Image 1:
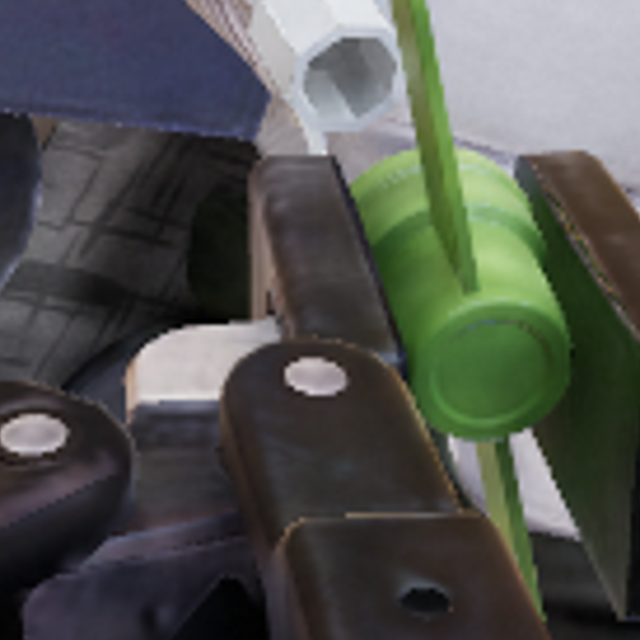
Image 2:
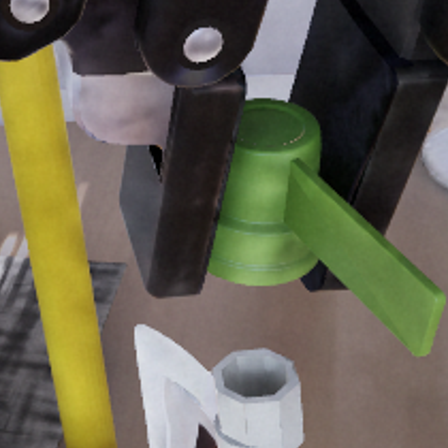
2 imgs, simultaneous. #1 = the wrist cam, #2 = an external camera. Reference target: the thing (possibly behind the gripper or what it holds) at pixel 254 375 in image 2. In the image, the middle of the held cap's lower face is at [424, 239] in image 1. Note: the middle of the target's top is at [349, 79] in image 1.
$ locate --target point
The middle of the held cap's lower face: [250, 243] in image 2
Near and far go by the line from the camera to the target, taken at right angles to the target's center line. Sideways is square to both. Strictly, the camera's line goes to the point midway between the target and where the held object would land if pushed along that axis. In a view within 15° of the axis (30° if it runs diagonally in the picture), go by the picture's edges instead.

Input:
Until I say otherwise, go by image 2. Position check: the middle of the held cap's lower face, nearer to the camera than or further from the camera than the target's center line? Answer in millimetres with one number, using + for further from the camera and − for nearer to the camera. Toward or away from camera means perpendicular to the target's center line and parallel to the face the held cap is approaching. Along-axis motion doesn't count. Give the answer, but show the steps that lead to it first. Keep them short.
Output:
Image 2: leading end at [250, 243], target at [254, 375]
Image 1: leading end at [424, 239], target at [349, 79]
Let g be the gap along the axis, d the offset away from image 2's camera, and s the offset to the right in image 2
s ≈ 1.1 mm
In image 2 it looks 18.1 mm out along the axis: 0.74 g + 0.67 d = 18.1
In image 1 it looks -1.7 mm across the axis (right is positive): -0.71 d - 0.71 s = -1.7
Solving: g = 23.3 mm, d = 1.3 mm
So: 1.3

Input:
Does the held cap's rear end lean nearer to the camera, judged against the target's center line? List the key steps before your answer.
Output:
If it were straight, the held cap would be seen about 55° from end-on
It's seen about 50° from end-on
Its rear end leans 55 - 50 = 5° nearer to the camera, so its leading end points further from the camera
So: yes

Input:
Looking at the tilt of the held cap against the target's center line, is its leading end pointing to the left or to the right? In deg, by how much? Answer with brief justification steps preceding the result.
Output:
Leading end at [250, 243]
20 mm back along its center line: [264, 123]
If it were straight, that would be at [239, 116]
The difference has a component of 24.0 px to the right
At about 8.37 px/mm, that's 24.0 / 8.37 = 2.9 mm
Its rear end leans asin(2.9 / 20) = 8° that way, so its leading end points to the left
So: left, 8 degrees

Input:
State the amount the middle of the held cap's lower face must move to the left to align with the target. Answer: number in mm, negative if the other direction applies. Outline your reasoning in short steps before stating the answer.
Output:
Leading end at [250, 243], target at [254, 375]
Gap along the axis ≈ 23.2 mm
Pushed straight on, it lands at [261, 369]
Its miss has a component of 7.5 px to the right
Scale that way ≈ 7.08 px/mm
Offset = 7.5 / 7.08 = 1.1 mm
So: 1.1
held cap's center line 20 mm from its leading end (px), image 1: [495, 375]
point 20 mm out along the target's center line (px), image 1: [426, 205]
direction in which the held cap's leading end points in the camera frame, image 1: [-0.10, -0.39, 0.91]
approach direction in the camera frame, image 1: [-0.22, -0.50, 0.84]
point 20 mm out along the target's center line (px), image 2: [244, 267]
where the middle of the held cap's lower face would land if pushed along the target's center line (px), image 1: [334, 90]

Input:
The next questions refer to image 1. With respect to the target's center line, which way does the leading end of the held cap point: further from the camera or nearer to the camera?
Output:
further

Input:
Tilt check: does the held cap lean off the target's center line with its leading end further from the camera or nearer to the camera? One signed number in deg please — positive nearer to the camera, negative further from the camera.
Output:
-10
